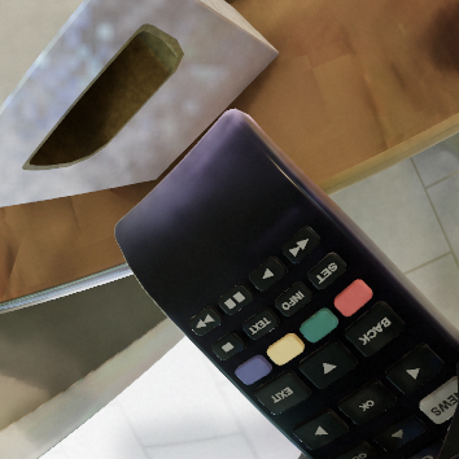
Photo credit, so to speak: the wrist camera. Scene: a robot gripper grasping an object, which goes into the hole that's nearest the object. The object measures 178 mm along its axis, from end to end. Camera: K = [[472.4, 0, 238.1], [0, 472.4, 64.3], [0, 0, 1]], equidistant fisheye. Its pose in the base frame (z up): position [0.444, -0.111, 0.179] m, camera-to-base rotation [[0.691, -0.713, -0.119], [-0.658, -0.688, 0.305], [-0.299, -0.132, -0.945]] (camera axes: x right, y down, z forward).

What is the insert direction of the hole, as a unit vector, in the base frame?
[0.00, 1.00, 0.00]

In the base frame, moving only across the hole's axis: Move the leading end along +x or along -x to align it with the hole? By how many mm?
-x, 2 mm

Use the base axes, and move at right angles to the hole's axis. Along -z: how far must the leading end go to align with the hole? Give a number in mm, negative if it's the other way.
-3

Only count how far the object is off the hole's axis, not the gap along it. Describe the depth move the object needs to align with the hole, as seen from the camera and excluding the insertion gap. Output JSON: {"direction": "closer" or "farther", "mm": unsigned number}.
{"direction": "closer", "mm": 2}

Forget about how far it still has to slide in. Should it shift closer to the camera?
Yes
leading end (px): (177, 167)
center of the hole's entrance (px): (110, 106)
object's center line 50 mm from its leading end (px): (319, 325)
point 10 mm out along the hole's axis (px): (133, 136)
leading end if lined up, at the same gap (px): (164, 174)
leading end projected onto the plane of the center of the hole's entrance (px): (122, 100)
